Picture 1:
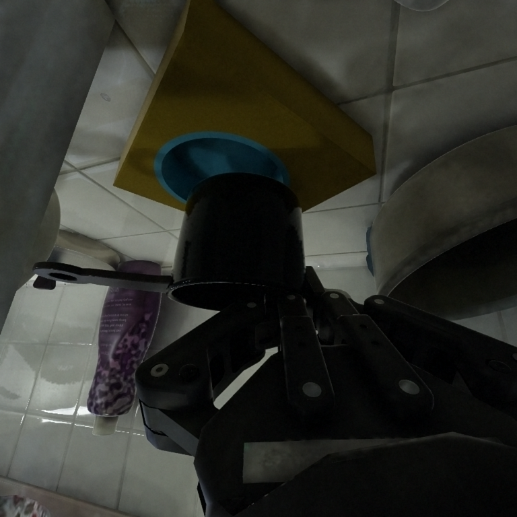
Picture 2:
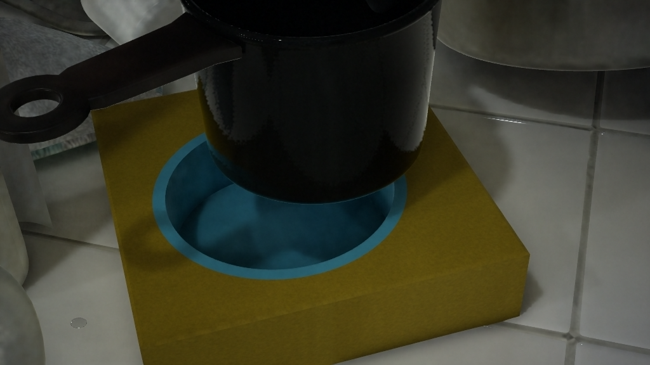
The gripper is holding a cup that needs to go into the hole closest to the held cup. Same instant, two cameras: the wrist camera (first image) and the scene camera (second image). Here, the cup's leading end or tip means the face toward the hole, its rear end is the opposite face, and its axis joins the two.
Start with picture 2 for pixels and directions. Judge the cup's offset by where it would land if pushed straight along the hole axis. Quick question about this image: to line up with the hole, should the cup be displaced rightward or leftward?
It should be displaced leftward.
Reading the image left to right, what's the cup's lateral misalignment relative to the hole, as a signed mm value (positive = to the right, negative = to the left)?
+12.6 mm
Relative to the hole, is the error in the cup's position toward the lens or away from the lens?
Away from the lens
